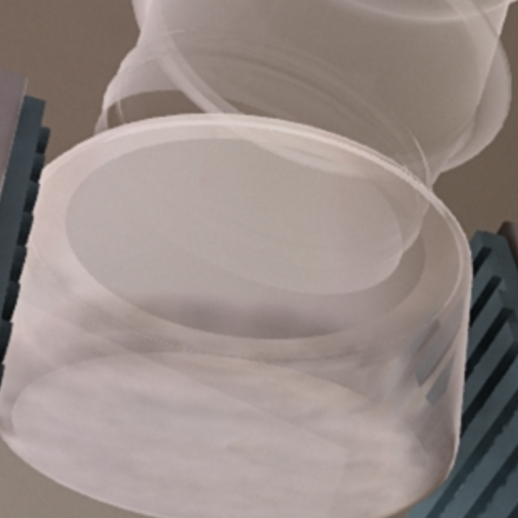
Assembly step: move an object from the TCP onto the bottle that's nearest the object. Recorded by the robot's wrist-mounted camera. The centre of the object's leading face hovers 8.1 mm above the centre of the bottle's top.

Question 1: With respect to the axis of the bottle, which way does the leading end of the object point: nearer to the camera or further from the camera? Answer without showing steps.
Further
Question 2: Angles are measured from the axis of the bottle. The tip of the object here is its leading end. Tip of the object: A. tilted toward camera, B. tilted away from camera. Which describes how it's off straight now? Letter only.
B
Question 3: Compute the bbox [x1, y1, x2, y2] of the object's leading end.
[22, 106, 470, 358]
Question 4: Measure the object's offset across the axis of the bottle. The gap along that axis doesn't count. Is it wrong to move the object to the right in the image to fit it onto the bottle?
Yes
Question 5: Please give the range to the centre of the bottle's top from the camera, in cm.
11.3 cm
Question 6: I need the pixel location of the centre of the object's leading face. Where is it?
(243, 250)
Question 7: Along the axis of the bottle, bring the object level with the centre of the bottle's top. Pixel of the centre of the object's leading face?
(273, 183)
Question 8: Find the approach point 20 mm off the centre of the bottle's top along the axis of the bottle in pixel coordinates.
(175, 352)
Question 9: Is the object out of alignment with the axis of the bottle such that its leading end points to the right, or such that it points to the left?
Left
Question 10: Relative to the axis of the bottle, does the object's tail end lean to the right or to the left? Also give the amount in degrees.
Right, 14°
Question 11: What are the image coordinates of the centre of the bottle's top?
(255, 176)
